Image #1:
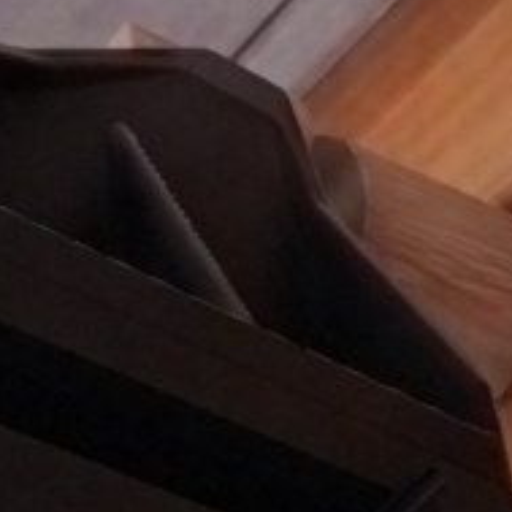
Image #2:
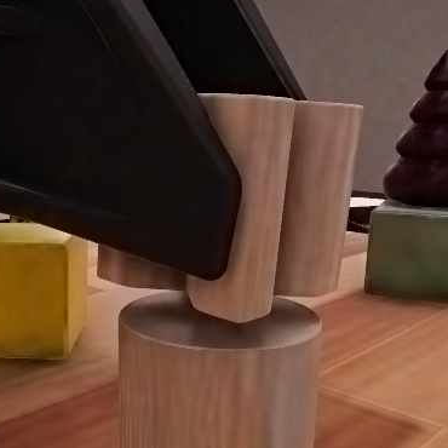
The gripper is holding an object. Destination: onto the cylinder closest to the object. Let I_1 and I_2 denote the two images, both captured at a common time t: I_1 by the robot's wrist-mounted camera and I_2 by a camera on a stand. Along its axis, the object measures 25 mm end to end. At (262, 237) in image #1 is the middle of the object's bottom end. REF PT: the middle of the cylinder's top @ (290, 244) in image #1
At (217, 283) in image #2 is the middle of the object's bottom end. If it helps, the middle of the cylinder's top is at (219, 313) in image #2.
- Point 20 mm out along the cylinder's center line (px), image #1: (151, 191)
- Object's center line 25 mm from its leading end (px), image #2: (235, 97)
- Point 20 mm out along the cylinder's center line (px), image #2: (224, 169)
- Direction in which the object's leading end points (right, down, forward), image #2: [-0.07, 0.96, 0.26]
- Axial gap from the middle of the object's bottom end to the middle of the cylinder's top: 4 mm
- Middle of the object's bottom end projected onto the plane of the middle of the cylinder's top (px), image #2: (216, 312)
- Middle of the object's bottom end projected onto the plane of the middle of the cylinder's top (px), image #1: (290, 248)
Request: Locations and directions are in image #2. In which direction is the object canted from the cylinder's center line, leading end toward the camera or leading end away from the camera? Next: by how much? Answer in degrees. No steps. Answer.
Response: Away, 1°
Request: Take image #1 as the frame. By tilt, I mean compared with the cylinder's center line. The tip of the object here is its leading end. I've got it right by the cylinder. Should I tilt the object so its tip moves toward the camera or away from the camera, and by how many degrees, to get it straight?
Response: Tip away from the camera, 3°
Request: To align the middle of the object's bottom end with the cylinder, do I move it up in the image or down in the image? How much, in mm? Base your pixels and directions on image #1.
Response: 0 mm
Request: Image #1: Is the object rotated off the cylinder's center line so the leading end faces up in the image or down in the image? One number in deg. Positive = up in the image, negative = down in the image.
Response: -1
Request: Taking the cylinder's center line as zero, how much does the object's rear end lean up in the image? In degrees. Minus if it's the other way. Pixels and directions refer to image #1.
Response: 1
